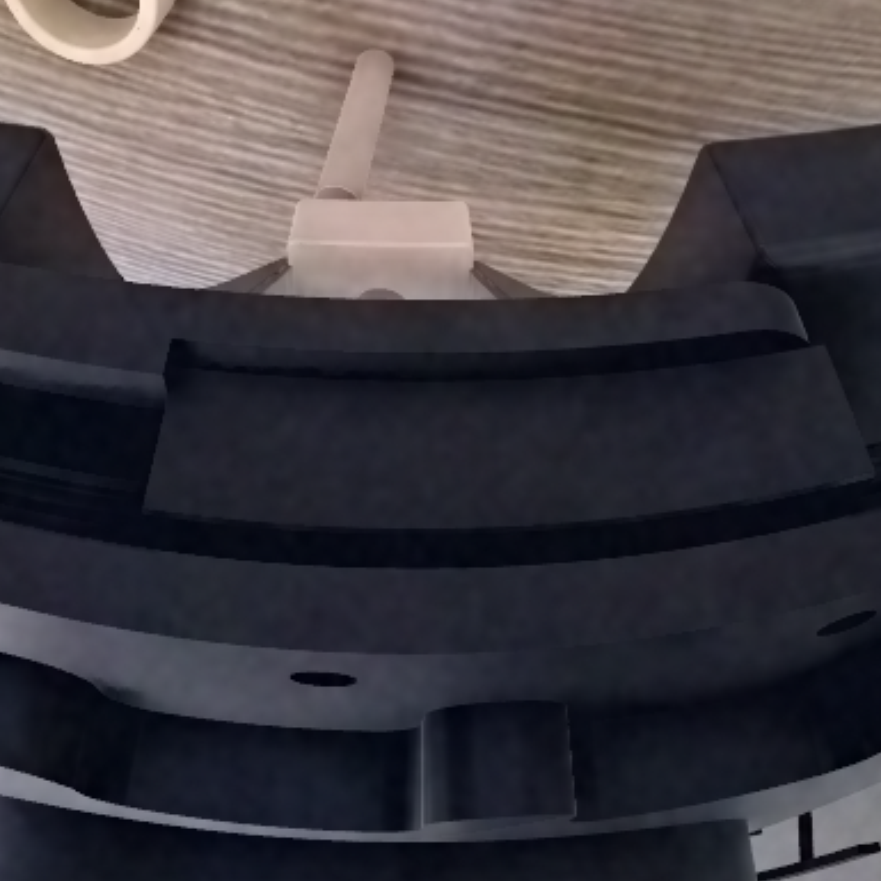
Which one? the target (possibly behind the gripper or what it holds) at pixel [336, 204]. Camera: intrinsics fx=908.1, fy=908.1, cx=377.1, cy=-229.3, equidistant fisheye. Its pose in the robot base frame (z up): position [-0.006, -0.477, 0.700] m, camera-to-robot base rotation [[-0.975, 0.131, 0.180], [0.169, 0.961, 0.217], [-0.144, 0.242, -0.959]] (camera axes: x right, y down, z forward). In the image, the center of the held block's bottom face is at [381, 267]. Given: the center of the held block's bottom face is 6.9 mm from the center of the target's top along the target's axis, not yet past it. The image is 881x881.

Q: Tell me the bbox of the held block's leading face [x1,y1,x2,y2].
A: [296, 197, 468, 328]
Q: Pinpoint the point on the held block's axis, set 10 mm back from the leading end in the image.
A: [380, 297]
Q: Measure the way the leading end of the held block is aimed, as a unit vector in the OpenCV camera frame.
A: [0.03, -0.02, 1.00]
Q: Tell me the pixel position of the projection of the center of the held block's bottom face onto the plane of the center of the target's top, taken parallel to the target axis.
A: [386, 242]
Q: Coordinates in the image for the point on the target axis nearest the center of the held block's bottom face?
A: [329, 229]
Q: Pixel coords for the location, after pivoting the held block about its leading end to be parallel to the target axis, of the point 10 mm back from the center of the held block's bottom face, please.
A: [373, 306]
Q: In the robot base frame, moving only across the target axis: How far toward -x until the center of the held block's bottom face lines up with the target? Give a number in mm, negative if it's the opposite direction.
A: -7.7
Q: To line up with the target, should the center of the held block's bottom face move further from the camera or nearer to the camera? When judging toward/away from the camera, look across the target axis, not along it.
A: Nearer
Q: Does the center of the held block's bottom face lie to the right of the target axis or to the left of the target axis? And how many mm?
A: Right, 10.6 mm
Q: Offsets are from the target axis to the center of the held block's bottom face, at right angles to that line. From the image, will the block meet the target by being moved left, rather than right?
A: Yes
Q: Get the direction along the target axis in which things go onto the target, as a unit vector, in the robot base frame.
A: [0.00, 0.00, -1.00]
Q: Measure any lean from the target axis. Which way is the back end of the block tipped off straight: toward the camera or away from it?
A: The back end is tipped toward the camera.
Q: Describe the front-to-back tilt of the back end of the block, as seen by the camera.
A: Leaning toward the camera
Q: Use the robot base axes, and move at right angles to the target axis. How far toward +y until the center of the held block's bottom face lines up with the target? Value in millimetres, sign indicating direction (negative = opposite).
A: -10.0
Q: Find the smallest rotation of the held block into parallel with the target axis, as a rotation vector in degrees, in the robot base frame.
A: [-12, 9, 0]
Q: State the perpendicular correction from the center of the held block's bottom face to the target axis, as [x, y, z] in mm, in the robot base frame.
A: [7.7, -10.0, 0.0]
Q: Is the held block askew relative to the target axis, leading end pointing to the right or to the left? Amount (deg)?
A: Left, 4°
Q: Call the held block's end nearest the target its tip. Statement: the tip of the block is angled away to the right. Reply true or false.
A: false
